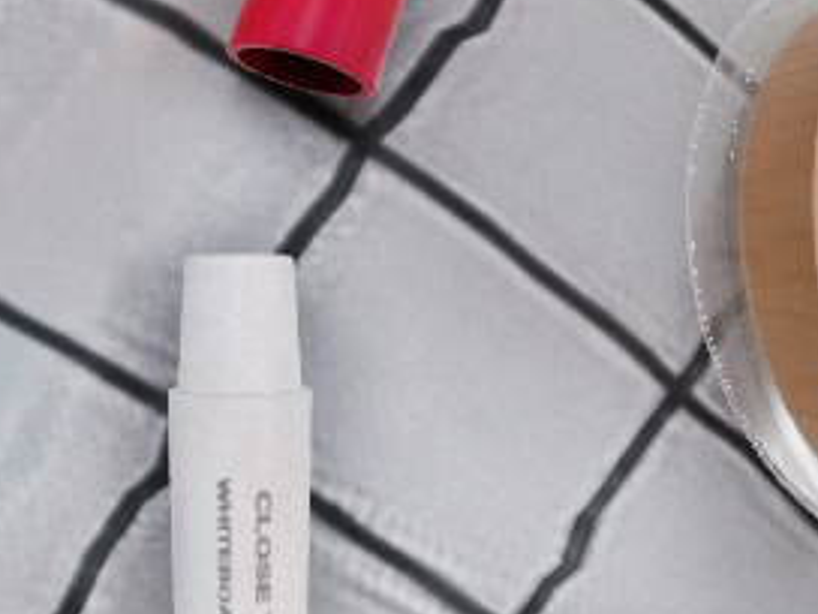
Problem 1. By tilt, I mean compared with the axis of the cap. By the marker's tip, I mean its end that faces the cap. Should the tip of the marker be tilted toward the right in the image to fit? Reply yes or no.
yes
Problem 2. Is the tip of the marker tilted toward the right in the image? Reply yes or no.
no
